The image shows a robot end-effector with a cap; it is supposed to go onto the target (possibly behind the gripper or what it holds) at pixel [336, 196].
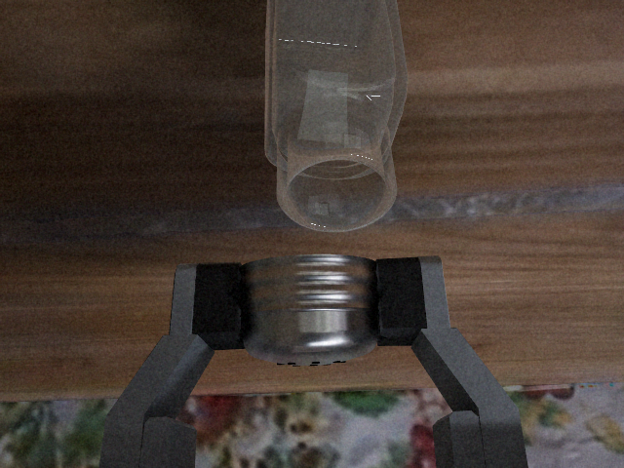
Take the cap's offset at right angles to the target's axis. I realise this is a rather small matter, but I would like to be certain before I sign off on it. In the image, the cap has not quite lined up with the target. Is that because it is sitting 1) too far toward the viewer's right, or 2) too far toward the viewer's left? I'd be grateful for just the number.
2

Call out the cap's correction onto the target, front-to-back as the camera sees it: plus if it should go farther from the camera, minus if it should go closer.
-5 mm

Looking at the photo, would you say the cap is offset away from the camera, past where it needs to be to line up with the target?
Yes

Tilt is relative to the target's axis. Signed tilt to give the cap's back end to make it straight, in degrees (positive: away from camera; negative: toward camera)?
-23.3°

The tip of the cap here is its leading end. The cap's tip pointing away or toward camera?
toward
